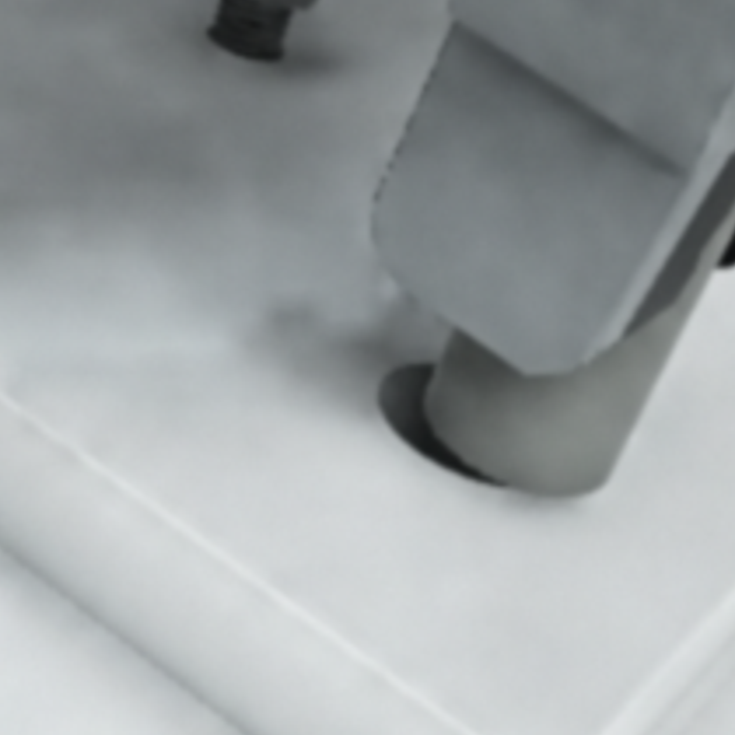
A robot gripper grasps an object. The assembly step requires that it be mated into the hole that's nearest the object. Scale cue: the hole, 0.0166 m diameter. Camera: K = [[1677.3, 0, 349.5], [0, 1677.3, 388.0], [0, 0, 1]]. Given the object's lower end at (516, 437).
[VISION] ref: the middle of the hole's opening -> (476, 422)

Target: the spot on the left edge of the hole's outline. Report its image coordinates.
(381, 380)
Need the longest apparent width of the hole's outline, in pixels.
207
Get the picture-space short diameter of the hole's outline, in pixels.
101
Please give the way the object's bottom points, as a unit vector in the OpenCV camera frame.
[-0.32, 0.81, 0.50]
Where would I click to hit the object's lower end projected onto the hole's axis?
(479, 413)
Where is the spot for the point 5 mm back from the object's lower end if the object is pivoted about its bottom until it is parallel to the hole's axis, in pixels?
(538, 387)
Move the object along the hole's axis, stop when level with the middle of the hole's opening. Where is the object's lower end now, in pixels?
(512, 446)
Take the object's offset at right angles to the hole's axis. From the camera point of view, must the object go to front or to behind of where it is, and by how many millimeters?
To behind, 1.2 mm
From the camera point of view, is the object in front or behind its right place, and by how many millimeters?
In front, 1.2 mm
